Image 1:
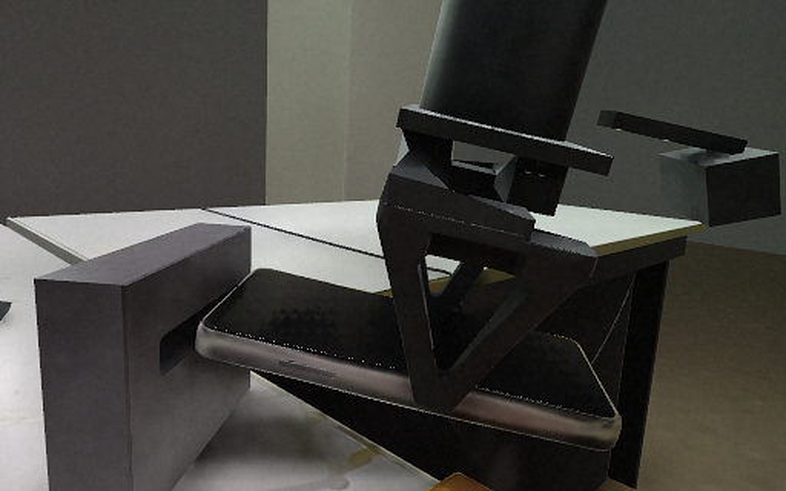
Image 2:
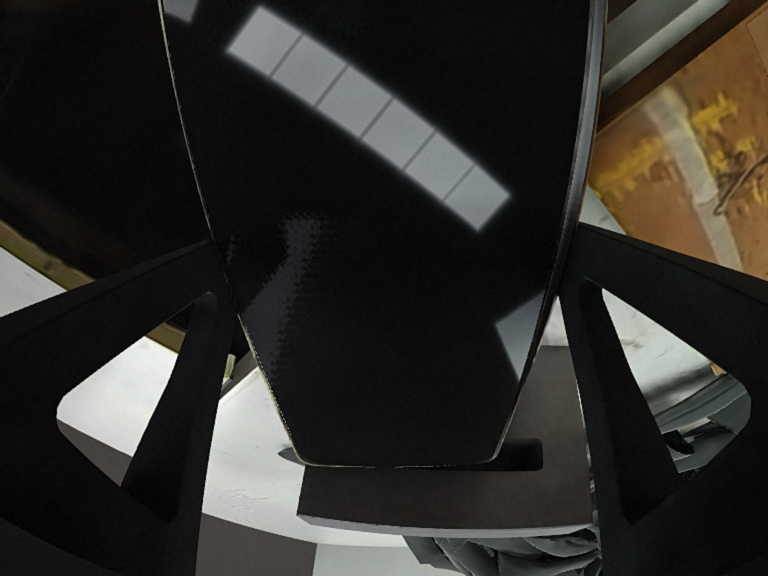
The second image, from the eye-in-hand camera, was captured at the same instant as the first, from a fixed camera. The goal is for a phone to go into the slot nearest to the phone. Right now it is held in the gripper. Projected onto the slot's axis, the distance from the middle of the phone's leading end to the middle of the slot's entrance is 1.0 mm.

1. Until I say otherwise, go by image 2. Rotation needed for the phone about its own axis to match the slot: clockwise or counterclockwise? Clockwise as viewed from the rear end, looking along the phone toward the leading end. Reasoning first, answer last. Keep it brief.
Across its leading end, its midline runs from [308, 453] to [488, 451]
Matched to the slot, that would run from [309, 447] to [489, 458]
So it's rolled about 5° counterclockwise
So: clockwise
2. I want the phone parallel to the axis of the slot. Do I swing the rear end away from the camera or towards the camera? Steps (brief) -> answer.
If it were straight, the phone would be seen about 17° from end-on
It's seen about 27° from end-on
Its rear end leans 27 - 17 = 10° away from the camera, so its leading end points towards the camera
So: towards
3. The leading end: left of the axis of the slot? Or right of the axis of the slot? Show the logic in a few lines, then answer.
Leading end at [398, 455], slot at [448, 453]
Gap along the axis ≈ 1.0 mm
Pushed straight in, it lands at [398, 456]
Its miss has a component of 48.7 px left
Scale that way ≈ 2.57 px/mm
Offset = 48.7 / 2.57 = 18.9 mm
So: left
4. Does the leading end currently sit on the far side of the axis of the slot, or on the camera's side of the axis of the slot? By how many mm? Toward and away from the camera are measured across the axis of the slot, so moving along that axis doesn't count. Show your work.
Image 2: leading end at [398, 455], slot at [448, 453]
Image 1: leading end at [227, 303], slot at [206, 322]
Let g be the gap along the axis, d the offset away from image 2's camera, and s the offset to the right in image 2
s ≈ -18.9 mm
In image 2 it looks -7.1 mm out along the axis: 0.32 g + 0.93 d + 0.18 s = -7.1
In image 1 it looks 7.3 mm out along the axis: 0.93 g + 0.09 d - 0.36 s = 7.3
Solving: g = 0.9 mm, d = -4.3 mm
So: camera's side, 4.3 mm
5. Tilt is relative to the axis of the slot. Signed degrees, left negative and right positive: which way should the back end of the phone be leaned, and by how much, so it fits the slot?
+2°
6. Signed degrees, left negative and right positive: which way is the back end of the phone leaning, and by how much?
-2°
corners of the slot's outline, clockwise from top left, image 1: [159, 338], [240, 281], [240, 310], [160, 378]
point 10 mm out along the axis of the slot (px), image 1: [231, 324]
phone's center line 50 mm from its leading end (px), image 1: [338, 329]
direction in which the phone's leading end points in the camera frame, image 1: [-0.97, -0.22, 0.01]
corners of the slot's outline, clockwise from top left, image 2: [352, 430], [541, 437], [544, 470], [347, 463]
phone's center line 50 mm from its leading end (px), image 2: [396, 376]
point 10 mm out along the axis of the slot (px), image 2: [451, 445]
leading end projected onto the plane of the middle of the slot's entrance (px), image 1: [224, 303]
